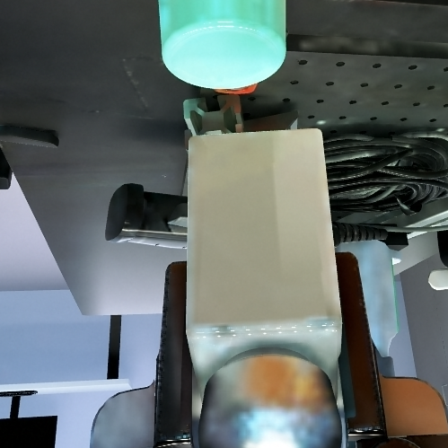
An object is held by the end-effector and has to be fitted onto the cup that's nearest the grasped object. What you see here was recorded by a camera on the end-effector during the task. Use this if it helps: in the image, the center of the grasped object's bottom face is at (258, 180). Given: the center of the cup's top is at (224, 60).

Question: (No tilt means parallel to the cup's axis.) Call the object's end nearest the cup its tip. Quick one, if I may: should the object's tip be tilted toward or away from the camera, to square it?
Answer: Toward
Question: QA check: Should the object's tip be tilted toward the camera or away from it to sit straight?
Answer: The tip should be tilted 28° toward the camera.
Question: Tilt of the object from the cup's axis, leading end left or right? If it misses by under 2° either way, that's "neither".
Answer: neither
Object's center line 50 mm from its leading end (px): (265, 340)
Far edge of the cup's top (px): (227, 90)
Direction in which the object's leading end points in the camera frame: [-0.03, -0.56, 0.83]
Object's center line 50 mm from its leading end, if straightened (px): (269, 378)
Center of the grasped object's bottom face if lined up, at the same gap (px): (228, 182)
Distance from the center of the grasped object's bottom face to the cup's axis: 8 mm
